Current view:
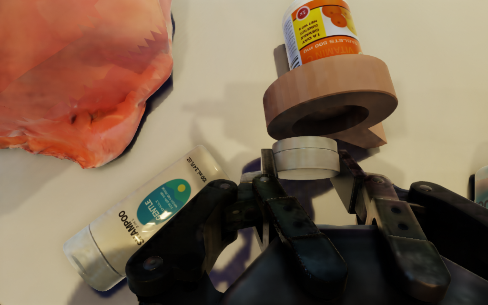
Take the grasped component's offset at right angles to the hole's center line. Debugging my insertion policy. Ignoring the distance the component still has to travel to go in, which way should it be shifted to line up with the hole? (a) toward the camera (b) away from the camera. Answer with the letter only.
a
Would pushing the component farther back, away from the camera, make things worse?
Yes
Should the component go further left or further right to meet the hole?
right
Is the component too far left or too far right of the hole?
left
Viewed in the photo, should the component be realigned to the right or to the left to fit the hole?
Right
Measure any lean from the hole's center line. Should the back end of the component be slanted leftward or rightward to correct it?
It should be slanted rightward.
